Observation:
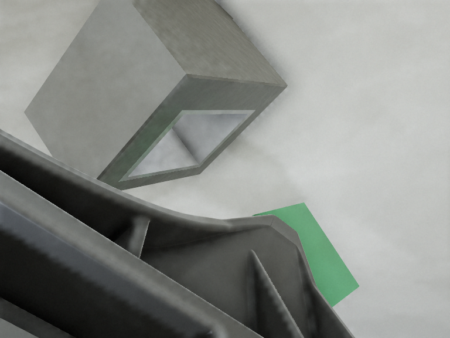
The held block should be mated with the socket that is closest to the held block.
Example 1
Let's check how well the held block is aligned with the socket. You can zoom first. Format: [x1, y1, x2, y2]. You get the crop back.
[80, 78, 340, 338]
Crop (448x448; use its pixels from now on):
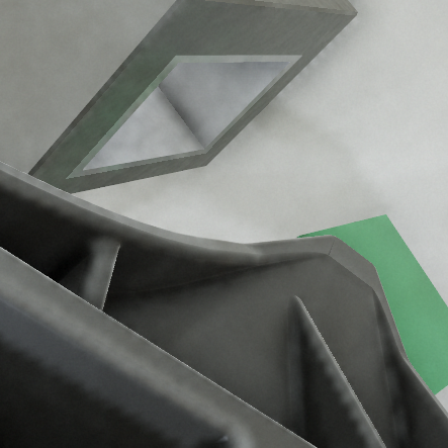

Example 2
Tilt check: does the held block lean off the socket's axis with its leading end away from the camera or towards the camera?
Away

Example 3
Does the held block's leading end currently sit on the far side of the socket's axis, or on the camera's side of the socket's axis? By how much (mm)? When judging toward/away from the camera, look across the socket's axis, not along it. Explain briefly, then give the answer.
Leading end at [301, 258], socket at [193, 112]
Gap along the axis ≈ 34.2 mm
Pushed straight in, it lands at [206, 131]
Its miss has a component of 22.9 px away from the camera
Scale that way ≈ 1.49 px/mm
Offset = 22.9 / 1.49 = 15.4 mm
So: Far side, 15.4 mm

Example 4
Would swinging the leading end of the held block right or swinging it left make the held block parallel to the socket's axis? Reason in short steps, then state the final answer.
Leading end at [301, 258]
10 mm back along its center line: [327, 299]
If it were straight, that would be at [330, 297]
The difference has a component of 4.2 px left
At about 4.92 px/mm, that's 4.2 / 4.92 = 0.9 mm
Its rear end leans asin(0.9 / 10) = 5° that way, so its leading end points right
So: Left
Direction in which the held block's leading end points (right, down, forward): [-0.51, -0.81, 0.29]
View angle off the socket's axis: 71 deg
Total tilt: 6 deg
